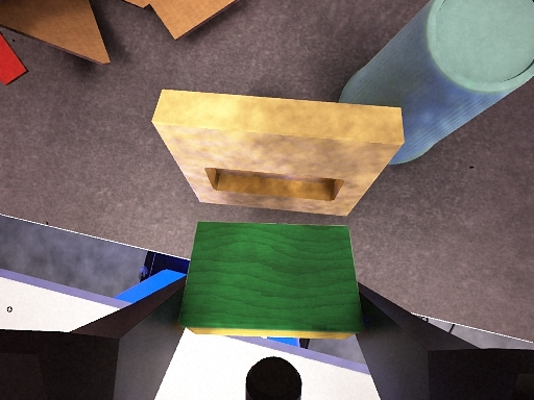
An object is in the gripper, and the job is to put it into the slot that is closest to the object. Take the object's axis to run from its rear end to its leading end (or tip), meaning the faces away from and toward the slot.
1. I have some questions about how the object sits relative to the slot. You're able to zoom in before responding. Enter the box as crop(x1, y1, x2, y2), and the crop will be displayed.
crop(170, 120, 440, 390)
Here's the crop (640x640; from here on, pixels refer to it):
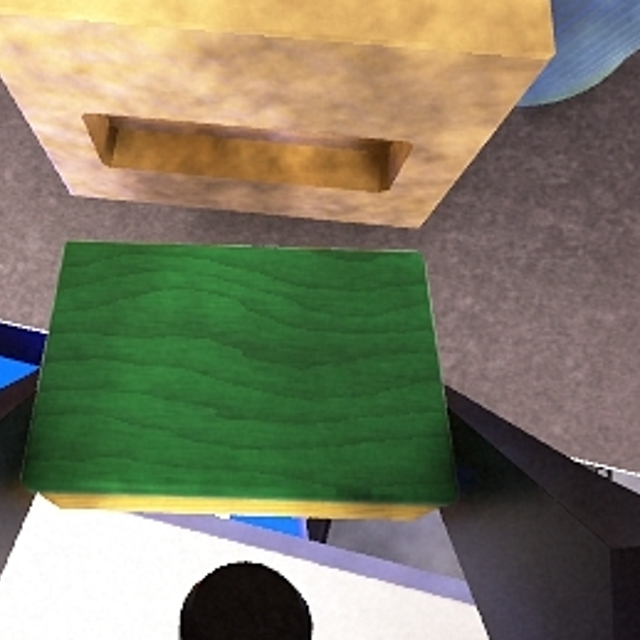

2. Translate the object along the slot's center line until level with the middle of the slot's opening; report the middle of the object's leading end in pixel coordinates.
(254, 148)

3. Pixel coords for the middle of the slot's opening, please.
(244, 155)

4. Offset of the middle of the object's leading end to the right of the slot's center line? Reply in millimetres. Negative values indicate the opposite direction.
2.2

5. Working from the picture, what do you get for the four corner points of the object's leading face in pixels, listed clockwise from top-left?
(63, 236), (425, 247), (395, 301), (85, 291)

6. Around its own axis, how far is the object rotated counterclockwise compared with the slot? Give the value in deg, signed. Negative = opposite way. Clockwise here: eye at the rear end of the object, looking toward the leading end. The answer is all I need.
-0.4

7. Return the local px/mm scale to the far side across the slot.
1.8

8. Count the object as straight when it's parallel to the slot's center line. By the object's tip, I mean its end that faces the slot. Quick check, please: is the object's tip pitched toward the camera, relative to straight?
No

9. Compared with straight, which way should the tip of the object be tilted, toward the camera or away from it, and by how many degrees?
Toward the camera, 10.3°

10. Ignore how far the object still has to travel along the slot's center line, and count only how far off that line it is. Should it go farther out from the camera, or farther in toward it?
Farther out from the camera, 4.4 mm.

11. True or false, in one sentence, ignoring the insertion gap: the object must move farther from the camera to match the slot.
True, it must move farther from the camera.

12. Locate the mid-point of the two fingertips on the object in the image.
(239, 397)

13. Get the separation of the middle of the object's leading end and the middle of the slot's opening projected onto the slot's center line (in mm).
29.6

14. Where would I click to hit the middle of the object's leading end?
(242, 271)

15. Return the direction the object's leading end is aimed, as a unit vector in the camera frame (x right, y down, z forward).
[0.03, -0.84, 0.54]

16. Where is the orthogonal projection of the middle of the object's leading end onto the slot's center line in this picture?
(231, 275)

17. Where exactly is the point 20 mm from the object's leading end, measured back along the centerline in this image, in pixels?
(240, 362)

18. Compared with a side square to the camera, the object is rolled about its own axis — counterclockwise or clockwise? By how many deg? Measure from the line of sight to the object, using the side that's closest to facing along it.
1.2° clockwise

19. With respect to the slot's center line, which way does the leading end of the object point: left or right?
Left

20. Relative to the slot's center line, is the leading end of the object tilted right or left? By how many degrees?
4.1° left

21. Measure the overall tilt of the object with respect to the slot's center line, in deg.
11.1
